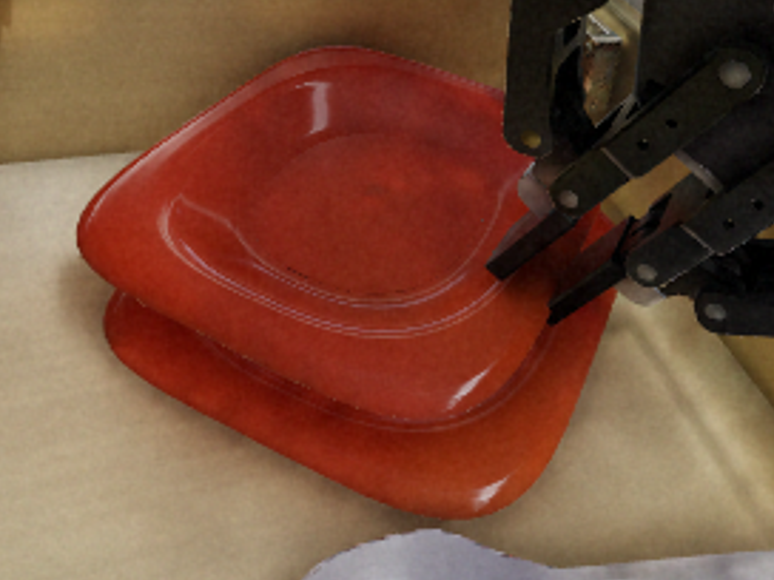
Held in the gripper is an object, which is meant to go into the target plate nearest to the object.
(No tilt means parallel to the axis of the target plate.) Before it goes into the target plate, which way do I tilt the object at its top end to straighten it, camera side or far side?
Far side

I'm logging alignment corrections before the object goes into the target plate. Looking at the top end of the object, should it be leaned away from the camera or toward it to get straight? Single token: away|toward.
away

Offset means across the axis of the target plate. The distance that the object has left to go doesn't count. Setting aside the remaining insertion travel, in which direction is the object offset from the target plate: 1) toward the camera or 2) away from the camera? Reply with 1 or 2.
2

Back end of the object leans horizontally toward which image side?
Left

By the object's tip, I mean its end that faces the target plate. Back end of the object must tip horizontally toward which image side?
Right

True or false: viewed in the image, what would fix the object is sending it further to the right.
True
